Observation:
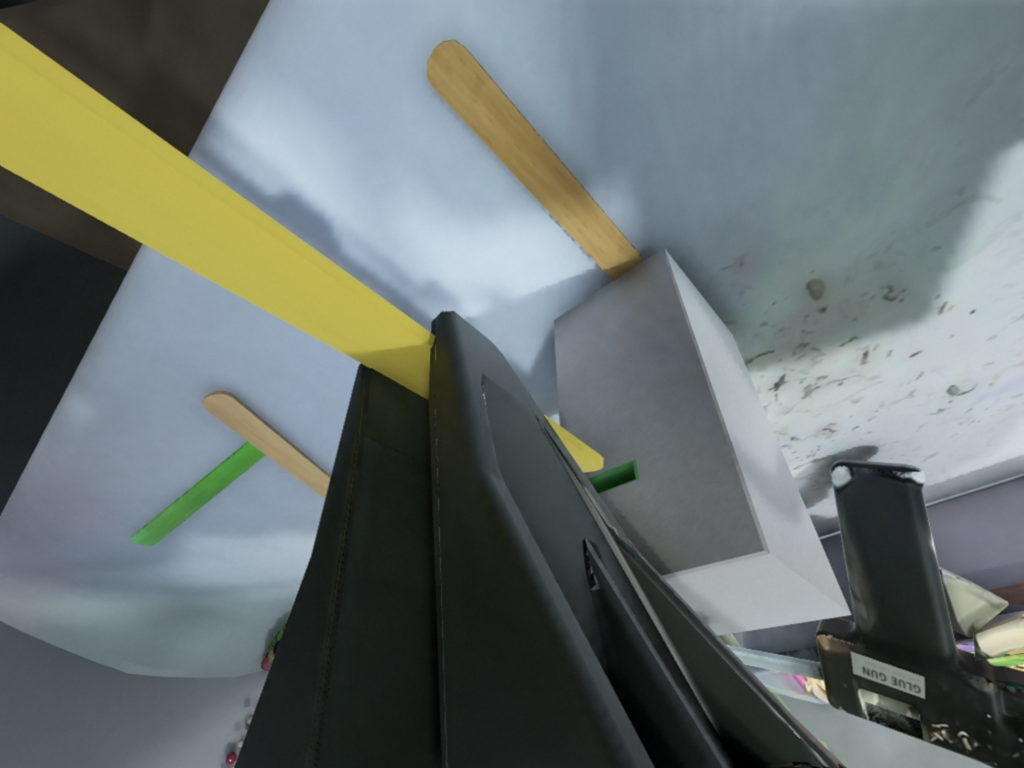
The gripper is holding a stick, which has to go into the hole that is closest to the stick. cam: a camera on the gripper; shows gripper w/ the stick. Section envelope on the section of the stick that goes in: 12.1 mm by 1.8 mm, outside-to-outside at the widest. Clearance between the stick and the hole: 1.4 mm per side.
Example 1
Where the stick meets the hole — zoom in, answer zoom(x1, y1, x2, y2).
zoom(540, 420, 660, 540)
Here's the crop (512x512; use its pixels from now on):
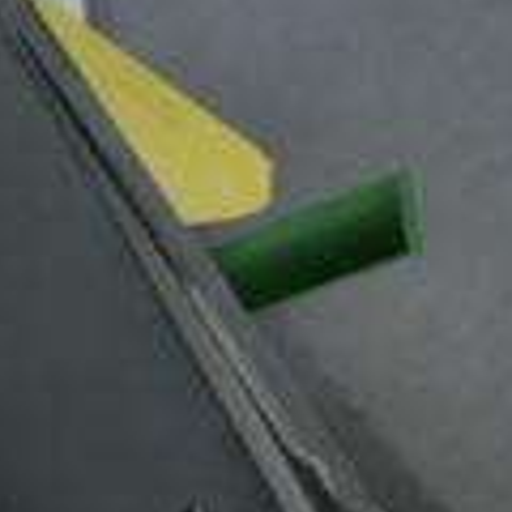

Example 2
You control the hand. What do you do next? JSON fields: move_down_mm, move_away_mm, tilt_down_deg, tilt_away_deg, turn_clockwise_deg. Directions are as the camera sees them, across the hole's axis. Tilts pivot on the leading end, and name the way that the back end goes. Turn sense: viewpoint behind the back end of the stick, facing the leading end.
{"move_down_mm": 0.0, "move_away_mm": -0.1, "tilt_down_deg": -1, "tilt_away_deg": 12, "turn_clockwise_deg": -12}
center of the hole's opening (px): (284, 260)
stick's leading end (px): (200, 205)
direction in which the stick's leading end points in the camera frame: [0.58, 0.42, 0.70]
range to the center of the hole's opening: 11.2 cm
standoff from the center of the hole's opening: 7.6 mm
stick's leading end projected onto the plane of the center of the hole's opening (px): (283, 259)
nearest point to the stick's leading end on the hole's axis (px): (201, 206)
